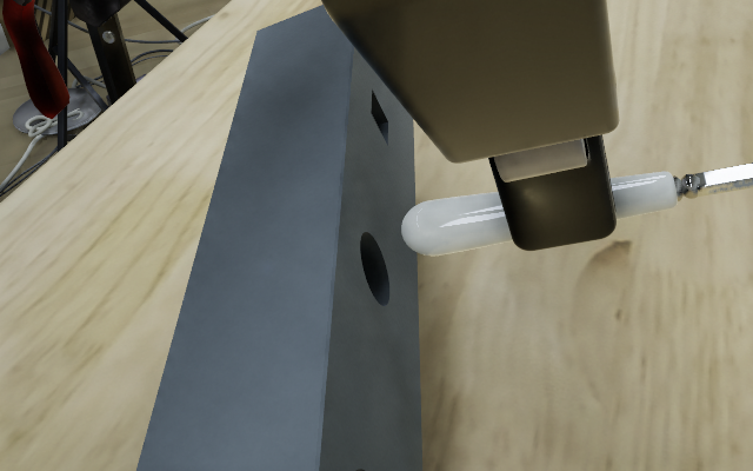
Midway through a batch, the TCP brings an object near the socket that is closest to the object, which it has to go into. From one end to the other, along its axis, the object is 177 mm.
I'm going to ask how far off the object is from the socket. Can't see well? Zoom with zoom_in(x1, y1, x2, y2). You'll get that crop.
zoom_in(270, 100, 520, 350)
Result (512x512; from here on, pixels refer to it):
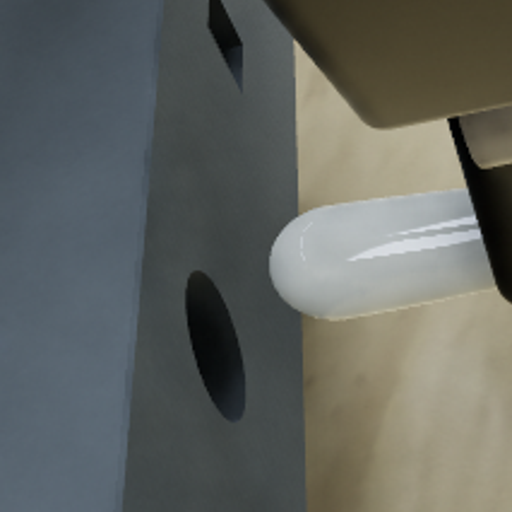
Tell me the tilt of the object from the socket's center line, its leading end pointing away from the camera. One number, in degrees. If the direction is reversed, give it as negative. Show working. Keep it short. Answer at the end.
If it were straight, the object would be seen about 76° from end-on
It's seen about 75° from end-on
Its back end leans 76 - 75 = 1° nearer to the camera, so its leading end points further from the camera
Final answer: 1
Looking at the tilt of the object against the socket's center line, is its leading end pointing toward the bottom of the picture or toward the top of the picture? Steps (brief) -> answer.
Leading end at (271, 272)
20 mm back along its center line: (441, 243)
If it were straight, that would be at (436, 223)
The difference has a component of 21.3 px toward the bottom of the picture
At about 8.92 px/mm, that's 21.3 / 8.92 = 2.4 mm
Its back end leans asin(2.4 / 20) = 7° that way, so its leading end points toward the top of the picture
Final answer: up
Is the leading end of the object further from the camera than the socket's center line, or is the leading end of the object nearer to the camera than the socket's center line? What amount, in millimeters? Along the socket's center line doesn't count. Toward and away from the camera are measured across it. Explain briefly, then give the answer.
Leading end at (271, 272), socket at (216, 345)
Gap along the axis ≈ 8.9 mm
Pushed straight in, it lands at (201, 293)
Its miss has a component of 0.3 px nearer to the camera
Scale that way ≈ 2.48 px/mm
Offset = 0.3 / 2.48 = 0.1 mm
Final answer: nearer, 0.1 mm
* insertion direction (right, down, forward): [-0.92, 0.27, 0.28]
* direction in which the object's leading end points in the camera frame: [-0.94, 0.16, 0.29]
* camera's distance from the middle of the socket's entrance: 18.5 cm
